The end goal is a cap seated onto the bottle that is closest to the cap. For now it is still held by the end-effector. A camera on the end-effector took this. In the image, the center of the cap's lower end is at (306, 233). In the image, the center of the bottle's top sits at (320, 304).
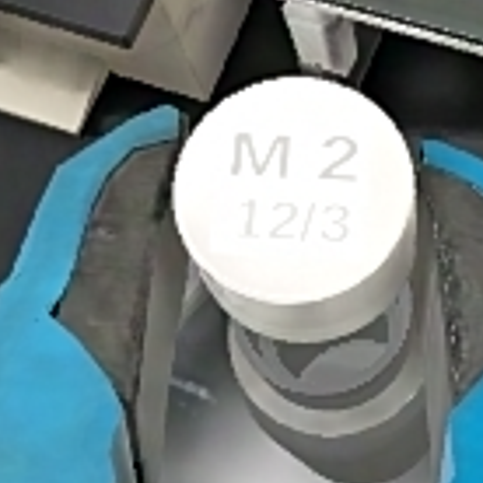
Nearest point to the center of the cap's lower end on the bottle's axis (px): (315, 292)
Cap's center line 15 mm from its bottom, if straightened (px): (297, 208)
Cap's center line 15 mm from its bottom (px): (298, 208)
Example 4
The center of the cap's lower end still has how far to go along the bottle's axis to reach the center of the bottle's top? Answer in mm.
Hard to tell from nearly end-on: roughly 2 to 23 mm. A look from the side would help.
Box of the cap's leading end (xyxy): [197, 131, 418, 342]
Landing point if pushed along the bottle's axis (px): (311, 248)
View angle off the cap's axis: 17.9°
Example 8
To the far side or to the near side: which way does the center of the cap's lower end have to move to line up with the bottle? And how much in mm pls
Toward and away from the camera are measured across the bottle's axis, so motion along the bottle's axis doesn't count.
11.3 mm to the near side
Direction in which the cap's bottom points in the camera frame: [0.17, 0.46, 0.87]
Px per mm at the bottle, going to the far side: 5.0
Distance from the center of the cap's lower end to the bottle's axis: 11.5 mm
